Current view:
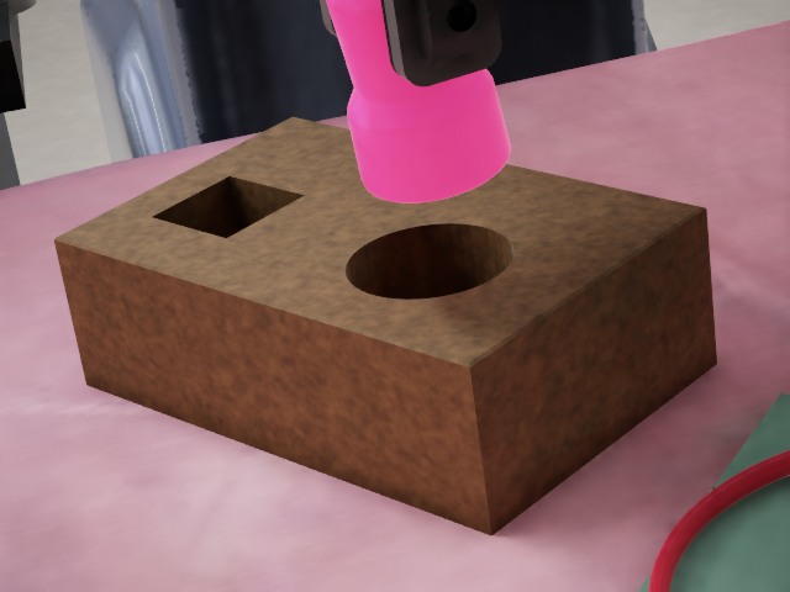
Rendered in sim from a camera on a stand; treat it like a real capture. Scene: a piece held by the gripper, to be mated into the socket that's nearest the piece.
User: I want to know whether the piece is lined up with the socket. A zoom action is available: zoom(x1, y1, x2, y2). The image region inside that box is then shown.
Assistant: zoom(260, 20, 690, 450)
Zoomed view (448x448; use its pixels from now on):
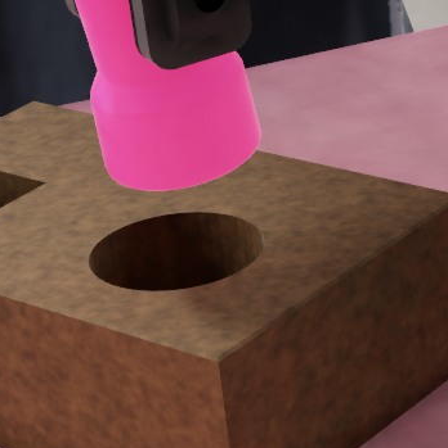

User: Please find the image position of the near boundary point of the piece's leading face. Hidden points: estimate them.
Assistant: (190, 190)

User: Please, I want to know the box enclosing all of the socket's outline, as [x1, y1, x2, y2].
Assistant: [88, 212, 264, 291]

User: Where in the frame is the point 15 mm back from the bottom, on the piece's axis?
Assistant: (169, 92)

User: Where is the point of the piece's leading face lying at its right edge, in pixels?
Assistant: (261, 139)

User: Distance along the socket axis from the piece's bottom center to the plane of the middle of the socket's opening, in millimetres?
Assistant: 28.1 mm

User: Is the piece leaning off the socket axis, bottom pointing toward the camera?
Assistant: no

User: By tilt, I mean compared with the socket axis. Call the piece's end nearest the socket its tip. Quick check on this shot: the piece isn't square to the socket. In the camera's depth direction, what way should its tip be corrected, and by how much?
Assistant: Toward the camera, 2°

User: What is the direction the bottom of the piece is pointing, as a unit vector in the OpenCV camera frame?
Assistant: [0.22, 0.86, 0.47]

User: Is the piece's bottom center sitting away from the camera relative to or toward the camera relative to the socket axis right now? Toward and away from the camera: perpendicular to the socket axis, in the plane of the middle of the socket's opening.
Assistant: toward

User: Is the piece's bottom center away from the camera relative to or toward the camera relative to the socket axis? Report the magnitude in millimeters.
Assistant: toward, 14.9 mm

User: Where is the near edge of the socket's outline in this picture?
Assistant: (180, 289)

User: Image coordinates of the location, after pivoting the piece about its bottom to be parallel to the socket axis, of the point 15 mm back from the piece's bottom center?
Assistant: (176, 90)

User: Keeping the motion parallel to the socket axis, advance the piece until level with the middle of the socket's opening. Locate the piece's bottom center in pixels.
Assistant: (200, 277)

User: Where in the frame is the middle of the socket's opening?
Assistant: (176, 250)

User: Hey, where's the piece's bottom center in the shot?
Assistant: (185, 157)

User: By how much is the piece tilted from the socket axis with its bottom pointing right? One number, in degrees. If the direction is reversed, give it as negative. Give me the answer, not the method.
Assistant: 6

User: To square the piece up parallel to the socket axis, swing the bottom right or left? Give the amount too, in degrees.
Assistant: left, 6°
